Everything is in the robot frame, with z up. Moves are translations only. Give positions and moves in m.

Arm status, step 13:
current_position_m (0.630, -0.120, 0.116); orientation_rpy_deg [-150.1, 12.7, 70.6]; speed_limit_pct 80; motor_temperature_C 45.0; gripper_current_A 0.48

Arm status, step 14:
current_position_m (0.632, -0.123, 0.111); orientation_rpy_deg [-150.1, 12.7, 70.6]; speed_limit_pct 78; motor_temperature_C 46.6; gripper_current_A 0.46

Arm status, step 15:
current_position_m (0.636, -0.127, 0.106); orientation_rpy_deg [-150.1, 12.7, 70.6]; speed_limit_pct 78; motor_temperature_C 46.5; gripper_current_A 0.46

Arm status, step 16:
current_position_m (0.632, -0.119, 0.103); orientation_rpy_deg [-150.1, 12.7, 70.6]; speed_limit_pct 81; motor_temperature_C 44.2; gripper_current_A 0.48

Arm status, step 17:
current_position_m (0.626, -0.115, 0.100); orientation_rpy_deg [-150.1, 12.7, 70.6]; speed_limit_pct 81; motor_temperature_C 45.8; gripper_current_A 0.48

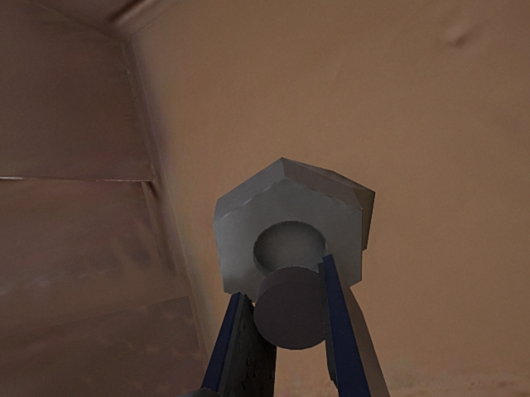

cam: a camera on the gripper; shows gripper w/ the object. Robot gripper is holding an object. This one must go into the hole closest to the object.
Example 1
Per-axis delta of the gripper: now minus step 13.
(-0.004, 0.005, -0.016)
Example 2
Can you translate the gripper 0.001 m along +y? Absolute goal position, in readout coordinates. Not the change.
(0.626, -0.114, 0.100)
